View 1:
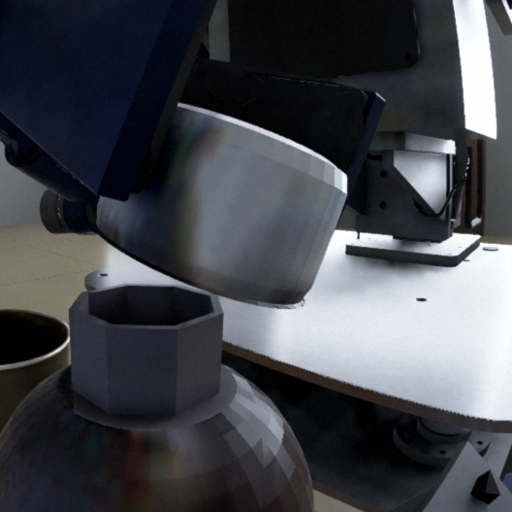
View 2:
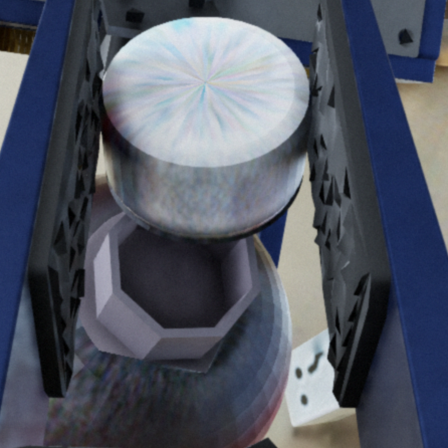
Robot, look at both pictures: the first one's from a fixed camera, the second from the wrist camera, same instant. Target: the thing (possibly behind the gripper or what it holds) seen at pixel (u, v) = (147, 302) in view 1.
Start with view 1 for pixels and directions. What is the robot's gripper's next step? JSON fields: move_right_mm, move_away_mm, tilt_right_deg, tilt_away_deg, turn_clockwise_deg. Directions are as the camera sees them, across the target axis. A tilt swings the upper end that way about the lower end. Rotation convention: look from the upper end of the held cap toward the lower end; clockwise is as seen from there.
{"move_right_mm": -8.0, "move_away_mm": 10.9, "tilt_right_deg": -20, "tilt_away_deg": 1, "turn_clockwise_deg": 0}
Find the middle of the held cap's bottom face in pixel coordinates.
(199, 259)
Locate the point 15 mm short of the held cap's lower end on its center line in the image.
(237, 158)
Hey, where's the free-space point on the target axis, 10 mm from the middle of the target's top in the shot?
(147, 244)
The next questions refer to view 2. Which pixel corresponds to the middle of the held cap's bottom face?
(203, 160)
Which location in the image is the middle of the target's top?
(184, 260)
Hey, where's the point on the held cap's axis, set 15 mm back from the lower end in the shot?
(204, 97)
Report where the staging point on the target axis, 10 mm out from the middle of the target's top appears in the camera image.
(201, 239)
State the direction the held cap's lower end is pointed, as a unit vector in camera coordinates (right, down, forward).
[0.04, 0.69, 0.73]
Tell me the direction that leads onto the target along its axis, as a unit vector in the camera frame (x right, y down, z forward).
[-0.23, 0.49, 0.84]
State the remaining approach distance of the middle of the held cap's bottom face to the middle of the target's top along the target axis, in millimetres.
10 mm
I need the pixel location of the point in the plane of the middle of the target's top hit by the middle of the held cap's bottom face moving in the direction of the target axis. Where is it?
(187, 184)
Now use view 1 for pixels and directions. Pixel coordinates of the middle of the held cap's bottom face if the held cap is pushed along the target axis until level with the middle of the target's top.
(198, 324)
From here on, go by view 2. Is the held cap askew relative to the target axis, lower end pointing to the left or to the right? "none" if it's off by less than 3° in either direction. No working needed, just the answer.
right
